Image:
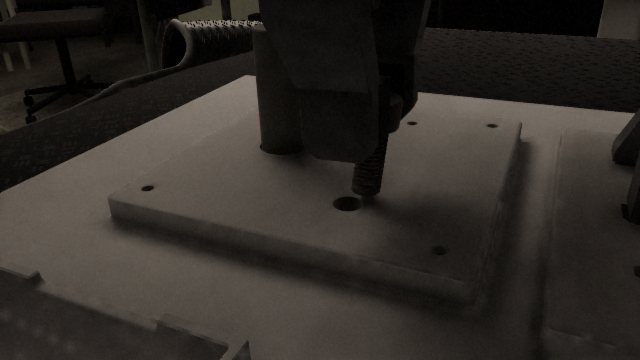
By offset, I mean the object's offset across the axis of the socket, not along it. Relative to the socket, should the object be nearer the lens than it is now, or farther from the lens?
Nearer

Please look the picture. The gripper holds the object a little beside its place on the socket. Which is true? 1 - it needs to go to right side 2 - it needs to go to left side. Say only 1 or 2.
2

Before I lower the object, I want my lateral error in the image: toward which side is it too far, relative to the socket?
The right.

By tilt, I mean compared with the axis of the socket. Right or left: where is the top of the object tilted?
right
